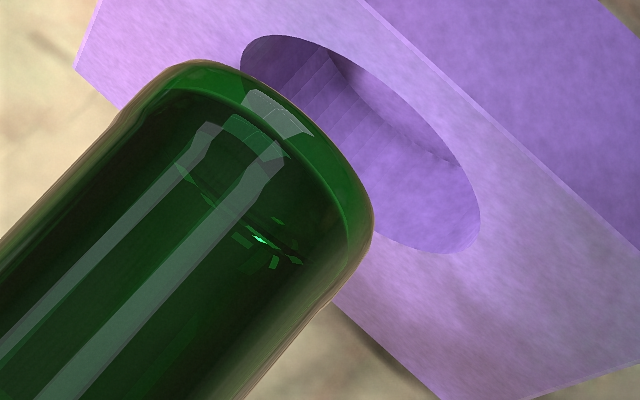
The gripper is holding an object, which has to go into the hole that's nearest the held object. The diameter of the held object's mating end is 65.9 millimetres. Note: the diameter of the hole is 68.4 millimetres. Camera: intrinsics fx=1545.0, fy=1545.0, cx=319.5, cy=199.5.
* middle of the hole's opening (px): [356, 148]
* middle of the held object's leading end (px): [277, 149]
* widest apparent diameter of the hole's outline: 300 px
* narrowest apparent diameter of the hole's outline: 125 px
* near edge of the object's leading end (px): [309, 109]
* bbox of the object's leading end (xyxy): [181, 56, 376, 236]
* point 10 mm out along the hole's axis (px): [330, 178]
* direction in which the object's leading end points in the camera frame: [0.61, -0.70, 0.37]
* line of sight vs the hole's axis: 66 deg
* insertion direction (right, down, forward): [0.61, -0.70, 0.38]
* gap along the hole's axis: 5.3 mm
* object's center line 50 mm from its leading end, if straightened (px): [140, 301]
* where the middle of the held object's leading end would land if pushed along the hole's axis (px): [291, 134]

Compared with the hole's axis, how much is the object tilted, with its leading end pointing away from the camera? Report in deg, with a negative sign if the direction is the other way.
0

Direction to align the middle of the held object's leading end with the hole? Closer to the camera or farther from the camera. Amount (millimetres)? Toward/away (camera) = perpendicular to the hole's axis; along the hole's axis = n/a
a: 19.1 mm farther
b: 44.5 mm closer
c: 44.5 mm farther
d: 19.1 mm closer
d

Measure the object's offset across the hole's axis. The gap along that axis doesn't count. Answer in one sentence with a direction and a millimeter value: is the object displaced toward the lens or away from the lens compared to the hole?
It is displaced 19.1 mm away from the lens.
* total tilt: 0 deg
